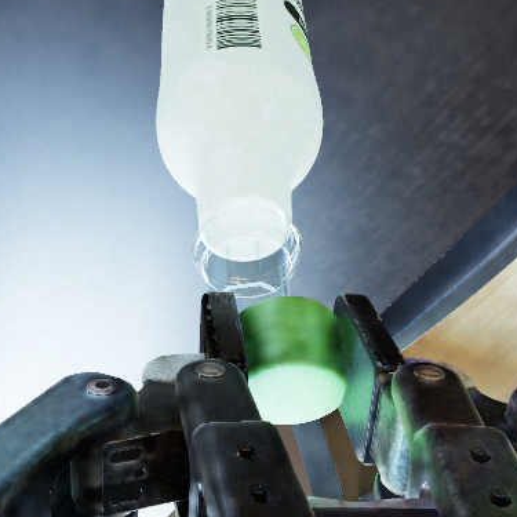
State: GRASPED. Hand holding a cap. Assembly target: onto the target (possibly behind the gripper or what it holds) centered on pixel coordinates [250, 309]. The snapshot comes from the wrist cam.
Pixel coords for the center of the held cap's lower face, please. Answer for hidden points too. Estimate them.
(283, 331)

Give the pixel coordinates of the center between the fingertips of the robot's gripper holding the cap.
(281, 332)

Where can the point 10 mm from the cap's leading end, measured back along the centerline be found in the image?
(287, 366)

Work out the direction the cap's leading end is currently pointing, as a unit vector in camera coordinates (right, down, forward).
[-0.02, -0.79, 0.61]

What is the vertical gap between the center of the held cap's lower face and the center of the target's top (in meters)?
0.0102

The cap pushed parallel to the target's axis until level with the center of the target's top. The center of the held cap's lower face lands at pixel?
(280, 297)

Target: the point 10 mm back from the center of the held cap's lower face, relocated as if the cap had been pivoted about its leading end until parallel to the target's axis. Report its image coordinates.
(286, 367)

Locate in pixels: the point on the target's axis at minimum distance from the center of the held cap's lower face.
(252, 343)

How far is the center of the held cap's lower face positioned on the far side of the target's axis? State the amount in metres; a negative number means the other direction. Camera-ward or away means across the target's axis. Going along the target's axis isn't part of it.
-0.0037
